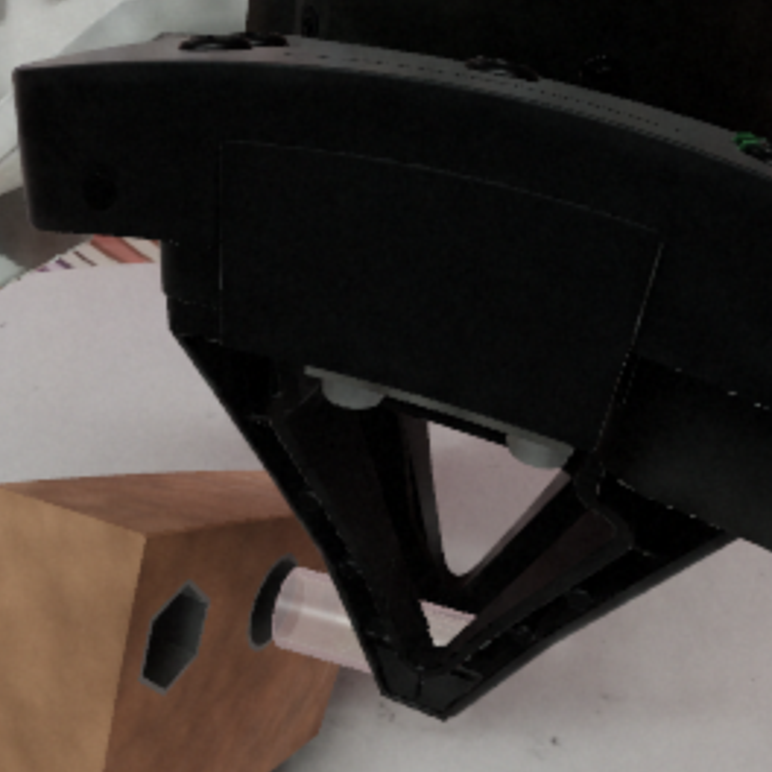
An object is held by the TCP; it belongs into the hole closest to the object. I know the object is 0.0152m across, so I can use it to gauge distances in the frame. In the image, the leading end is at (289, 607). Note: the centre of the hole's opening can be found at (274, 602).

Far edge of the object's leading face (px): (302, 612)
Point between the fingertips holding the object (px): (427, 670)
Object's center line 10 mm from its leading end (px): (340, 620)
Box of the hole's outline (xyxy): [250, 559, 296, 645]
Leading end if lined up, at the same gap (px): (288, 608)
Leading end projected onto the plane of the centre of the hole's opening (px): (274, 601)
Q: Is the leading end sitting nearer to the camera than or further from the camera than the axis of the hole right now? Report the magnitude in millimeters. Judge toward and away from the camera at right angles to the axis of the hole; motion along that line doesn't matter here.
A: 0 mm
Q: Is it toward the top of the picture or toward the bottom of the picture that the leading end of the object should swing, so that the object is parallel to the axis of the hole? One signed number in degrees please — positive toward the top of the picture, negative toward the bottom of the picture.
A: 5.9
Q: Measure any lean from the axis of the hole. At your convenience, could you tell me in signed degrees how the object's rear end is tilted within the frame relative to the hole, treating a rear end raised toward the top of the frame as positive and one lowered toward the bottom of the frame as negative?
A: +5.9°
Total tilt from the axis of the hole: 5.9°
